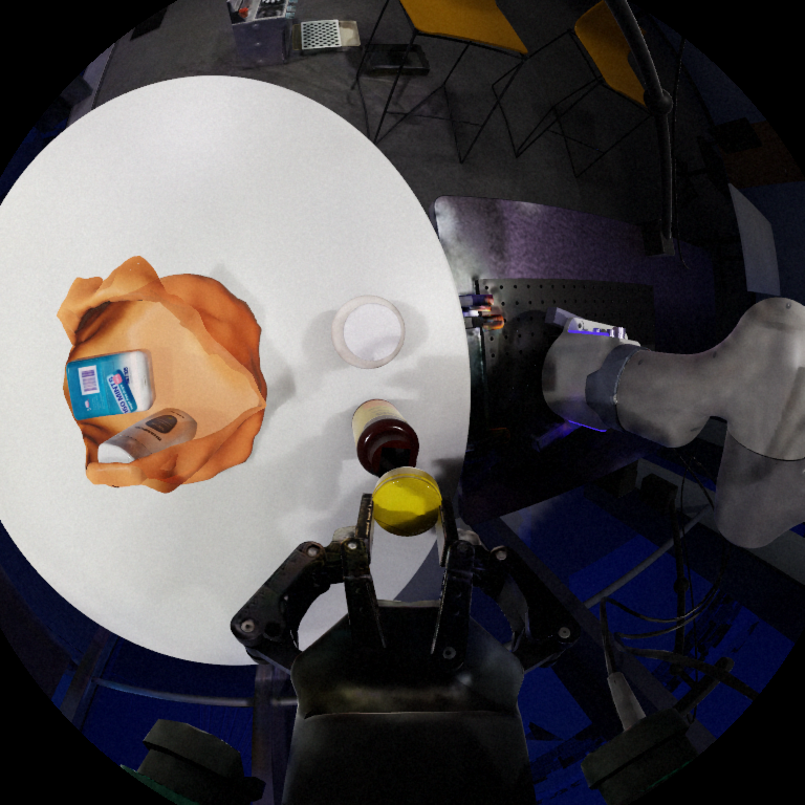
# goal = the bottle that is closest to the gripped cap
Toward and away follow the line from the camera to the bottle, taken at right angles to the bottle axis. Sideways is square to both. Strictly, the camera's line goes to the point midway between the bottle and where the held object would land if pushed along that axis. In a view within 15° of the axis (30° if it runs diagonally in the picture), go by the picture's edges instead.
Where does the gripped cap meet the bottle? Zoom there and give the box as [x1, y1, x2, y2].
[320, 420, 450, 550]
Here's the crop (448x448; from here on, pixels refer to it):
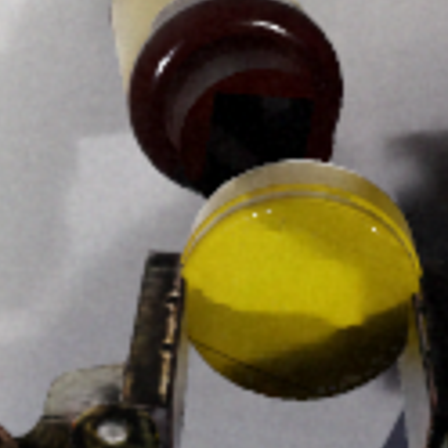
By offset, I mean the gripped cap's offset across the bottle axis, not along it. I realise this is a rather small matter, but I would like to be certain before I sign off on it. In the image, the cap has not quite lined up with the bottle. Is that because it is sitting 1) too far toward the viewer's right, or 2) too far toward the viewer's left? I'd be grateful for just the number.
2
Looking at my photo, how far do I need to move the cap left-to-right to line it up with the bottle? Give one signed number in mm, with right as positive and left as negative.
+2.2 mm
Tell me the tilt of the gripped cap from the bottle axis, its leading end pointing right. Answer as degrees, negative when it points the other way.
13.0
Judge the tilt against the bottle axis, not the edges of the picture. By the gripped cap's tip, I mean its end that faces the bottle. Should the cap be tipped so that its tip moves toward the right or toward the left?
Its tip should move toward the left.
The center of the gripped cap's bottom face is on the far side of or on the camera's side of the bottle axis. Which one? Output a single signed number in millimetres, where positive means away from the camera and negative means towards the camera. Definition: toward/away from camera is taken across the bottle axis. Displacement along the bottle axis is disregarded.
5.0
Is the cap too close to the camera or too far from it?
Too far
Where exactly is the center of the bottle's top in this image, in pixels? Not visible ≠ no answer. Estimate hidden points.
(257, 143)
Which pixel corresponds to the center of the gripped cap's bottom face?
(300, 263)
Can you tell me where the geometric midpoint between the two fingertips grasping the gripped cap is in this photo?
(296, 297)
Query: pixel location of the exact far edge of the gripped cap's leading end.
(340, 350)
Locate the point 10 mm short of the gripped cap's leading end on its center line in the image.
(299, 292)
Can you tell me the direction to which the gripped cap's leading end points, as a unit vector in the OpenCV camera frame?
[0.03, -0.23, 0.97]
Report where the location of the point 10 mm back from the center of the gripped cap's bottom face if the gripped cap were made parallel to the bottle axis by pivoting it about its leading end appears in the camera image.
(313, 291)
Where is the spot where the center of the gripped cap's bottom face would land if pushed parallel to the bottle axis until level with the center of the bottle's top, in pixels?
(256, 167)
